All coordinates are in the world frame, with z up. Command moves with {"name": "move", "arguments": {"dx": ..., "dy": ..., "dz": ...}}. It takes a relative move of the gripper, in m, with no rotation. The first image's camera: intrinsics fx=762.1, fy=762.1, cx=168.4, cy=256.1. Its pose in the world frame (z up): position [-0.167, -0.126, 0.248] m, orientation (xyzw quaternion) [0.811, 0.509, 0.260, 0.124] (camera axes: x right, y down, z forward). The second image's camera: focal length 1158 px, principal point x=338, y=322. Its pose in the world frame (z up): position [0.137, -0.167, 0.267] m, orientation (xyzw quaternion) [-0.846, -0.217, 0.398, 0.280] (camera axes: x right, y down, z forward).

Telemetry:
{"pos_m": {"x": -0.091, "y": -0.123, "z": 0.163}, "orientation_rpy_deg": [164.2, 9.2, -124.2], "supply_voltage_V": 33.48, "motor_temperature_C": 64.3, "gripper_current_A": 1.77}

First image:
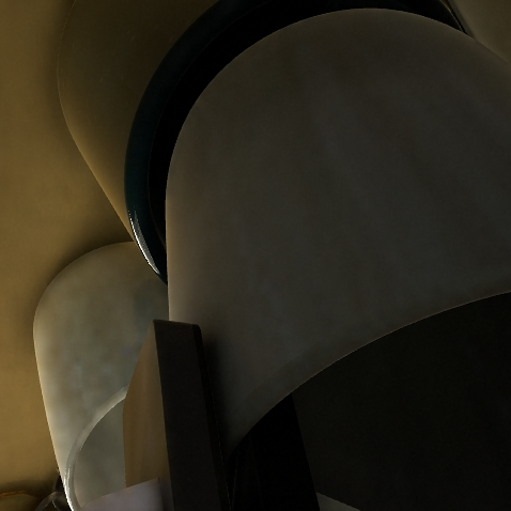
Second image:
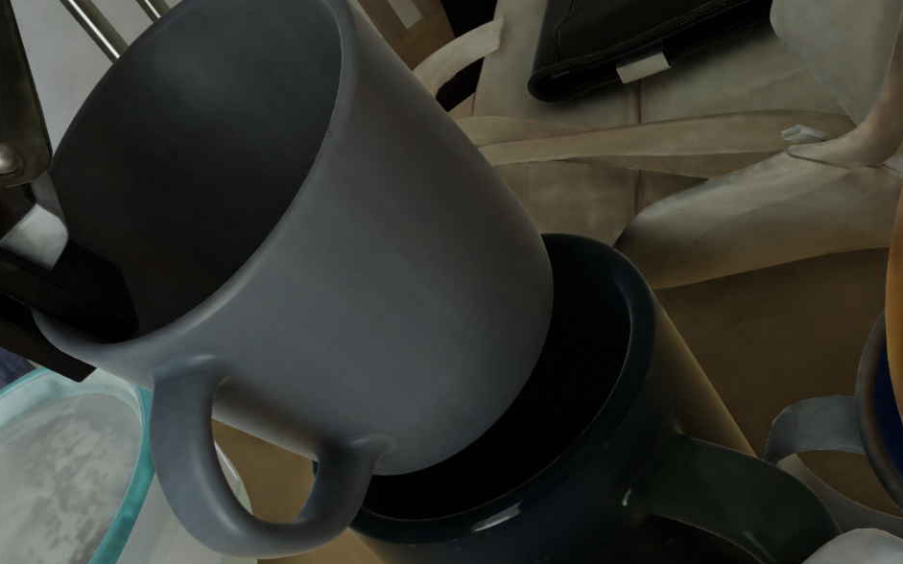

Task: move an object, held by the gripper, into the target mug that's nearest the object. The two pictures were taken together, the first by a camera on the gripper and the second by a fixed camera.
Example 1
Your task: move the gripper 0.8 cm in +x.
{"name": "move", "arguments": {"dx": 0.008, "dy": 0.000, "dz": 0.000}}

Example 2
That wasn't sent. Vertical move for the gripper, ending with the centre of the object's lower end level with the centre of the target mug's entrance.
{"name": "move", "arguments": {"dx": 0.000, "dy": 0.000, "dz": -0.015}}
